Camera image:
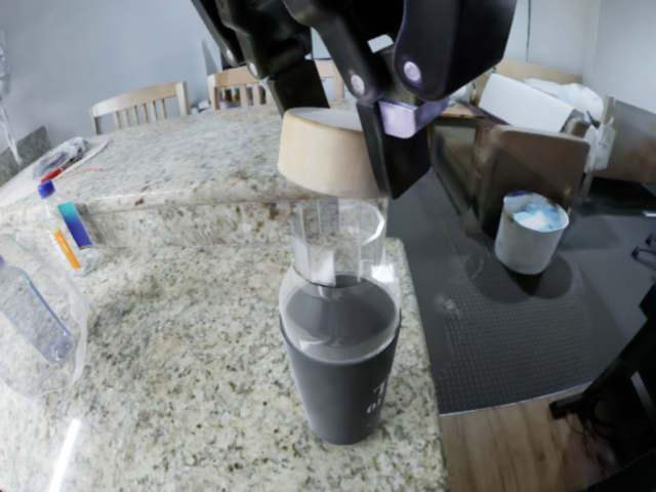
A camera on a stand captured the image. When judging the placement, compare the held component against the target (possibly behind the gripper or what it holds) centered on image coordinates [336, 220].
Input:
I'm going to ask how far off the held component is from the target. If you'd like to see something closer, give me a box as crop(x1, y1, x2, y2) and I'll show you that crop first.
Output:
crop(220, 60, 420, 260)
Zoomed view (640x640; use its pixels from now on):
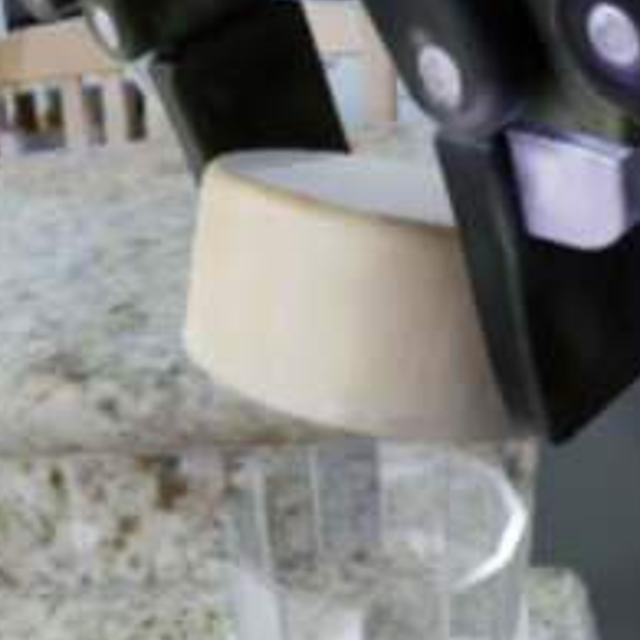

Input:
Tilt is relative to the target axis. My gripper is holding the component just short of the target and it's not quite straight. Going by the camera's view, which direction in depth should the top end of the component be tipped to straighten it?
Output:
Toward the camera

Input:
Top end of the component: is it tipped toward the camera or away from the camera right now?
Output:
away

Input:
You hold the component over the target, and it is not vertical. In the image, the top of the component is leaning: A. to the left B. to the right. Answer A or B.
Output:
B

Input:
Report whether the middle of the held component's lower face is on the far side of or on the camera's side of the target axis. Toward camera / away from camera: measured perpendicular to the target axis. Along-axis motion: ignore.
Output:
camera's side
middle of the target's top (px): (370, 512)
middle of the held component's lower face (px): (380, 364)
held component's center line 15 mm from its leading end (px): (401, 250)
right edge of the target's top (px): (523, 507)
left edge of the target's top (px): (217, 519)
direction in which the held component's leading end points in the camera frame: [-0.16, 0.84, 0.52]
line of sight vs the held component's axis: 72.0°
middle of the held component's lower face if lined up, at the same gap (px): (363, 359)
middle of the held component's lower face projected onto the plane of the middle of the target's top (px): (386, 519)
